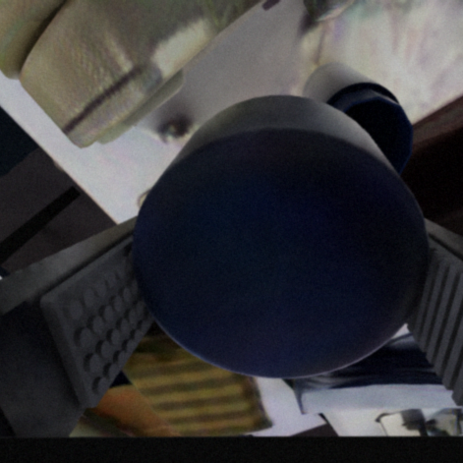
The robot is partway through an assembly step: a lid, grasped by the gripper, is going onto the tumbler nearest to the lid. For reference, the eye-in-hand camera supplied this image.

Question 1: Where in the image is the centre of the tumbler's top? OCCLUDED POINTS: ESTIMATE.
(366, 150)

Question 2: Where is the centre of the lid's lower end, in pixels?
(281, 224)

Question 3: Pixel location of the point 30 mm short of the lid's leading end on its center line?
(281, 284)

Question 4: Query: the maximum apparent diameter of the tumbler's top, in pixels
104 px

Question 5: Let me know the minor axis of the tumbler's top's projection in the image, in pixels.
86 px

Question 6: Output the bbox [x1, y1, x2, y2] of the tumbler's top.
[321, 96, 413, 196]

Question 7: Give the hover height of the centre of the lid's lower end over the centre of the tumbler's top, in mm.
136 mm

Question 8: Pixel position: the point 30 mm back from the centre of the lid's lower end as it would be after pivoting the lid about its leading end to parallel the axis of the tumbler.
(282, 283)

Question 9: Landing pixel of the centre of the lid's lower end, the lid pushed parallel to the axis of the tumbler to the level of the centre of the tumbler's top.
(280, 122)

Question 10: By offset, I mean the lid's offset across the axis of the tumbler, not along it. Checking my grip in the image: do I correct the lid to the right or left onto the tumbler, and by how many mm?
Right, 56 mm

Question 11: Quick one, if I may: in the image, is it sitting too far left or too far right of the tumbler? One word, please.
left

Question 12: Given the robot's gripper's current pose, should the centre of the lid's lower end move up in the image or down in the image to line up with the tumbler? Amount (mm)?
Down, 16 mm

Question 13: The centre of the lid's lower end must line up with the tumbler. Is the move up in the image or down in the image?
Down

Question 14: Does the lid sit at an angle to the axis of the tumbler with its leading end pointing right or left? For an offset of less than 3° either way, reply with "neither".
neither

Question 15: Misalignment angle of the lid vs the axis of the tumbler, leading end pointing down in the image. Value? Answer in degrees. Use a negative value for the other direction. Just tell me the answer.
0

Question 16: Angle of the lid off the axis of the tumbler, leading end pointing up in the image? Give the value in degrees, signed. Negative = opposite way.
0

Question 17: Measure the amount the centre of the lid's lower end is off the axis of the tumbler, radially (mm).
58 mm
